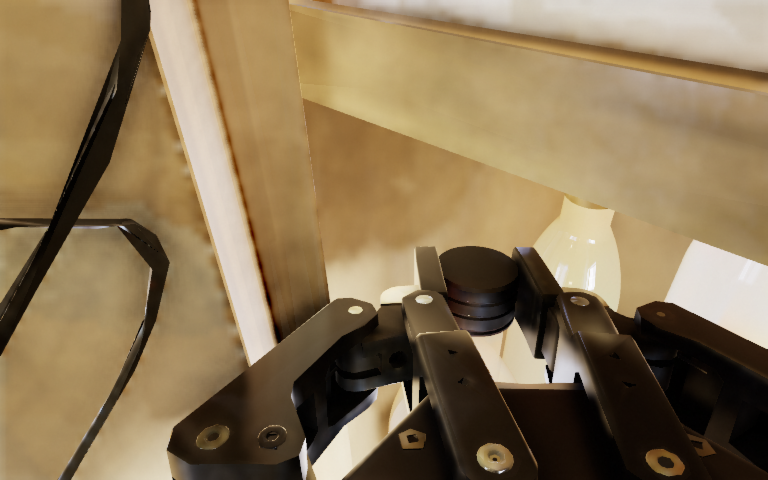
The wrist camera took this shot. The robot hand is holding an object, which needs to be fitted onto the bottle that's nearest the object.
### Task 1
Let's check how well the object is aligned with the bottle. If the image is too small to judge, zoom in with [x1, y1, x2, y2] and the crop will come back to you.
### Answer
[380, 260, 550, 430]
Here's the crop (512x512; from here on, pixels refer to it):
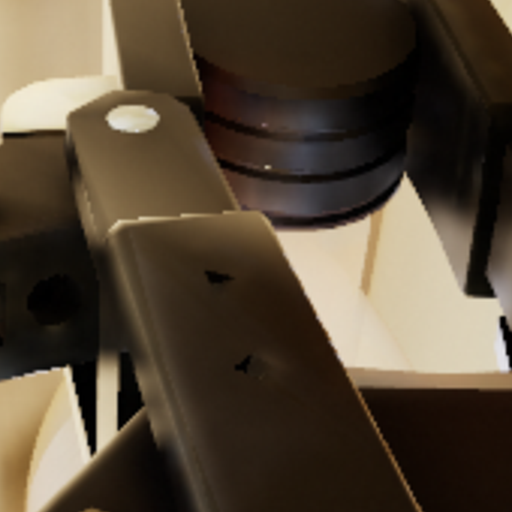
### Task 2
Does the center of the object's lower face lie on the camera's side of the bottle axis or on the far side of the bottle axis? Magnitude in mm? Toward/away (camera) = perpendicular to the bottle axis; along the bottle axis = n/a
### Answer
camera's side, 5 mm
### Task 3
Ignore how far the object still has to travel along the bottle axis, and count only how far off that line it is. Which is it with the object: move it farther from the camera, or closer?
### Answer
Move it farther from the camera, 5 mm.
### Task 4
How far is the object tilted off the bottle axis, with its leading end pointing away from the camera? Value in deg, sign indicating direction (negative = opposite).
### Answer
-8
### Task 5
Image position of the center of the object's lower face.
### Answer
(277, 151)
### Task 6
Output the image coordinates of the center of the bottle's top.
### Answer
(271, 207)
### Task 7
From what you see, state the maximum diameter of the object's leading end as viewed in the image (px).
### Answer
253 px
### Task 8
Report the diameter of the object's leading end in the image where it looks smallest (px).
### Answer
149 px
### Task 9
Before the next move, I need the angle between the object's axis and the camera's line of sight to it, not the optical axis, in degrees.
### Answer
54 deg
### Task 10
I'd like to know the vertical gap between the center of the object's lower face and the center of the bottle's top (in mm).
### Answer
15 mm
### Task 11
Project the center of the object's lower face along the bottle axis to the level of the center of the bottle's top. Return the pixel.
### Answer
(267, 236)
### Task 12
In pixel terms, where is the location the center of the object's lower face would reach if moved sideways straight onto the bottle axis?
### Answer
(280, 122)
